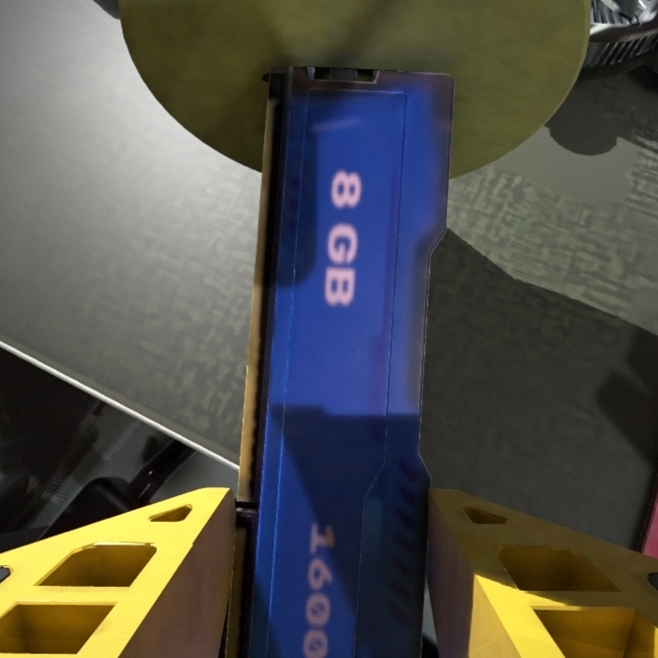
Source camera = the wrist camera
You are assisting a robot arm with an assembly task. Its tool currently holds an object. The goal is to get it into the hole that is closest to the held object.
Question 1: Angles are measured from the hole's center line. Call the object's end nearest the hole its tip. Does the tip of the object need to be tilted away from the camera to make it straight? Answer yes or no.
yes

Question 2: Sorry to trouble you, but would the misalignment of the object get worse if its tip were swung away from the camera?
No

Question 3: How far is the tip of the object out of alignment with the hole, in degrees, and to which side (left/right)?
2 degrees, left

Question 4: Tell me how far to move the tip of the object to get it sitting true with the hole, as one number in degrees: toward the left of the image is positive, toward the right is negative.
-2°

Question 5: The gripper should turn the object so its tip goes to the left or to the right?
So the tip goes to the right.

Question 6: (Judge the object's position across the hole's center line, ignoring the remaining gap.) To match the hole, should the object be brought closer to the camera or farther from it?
Farther

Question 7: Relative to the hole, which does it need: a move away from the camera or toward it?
away

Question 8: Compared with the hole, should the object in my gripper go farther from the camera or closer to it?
It should go farther from the camera.

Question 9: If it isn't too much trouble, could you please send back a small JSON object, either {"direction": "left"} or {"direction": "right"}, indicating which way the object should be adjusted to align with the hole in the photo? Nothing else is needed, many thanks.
{"direction": "left"}
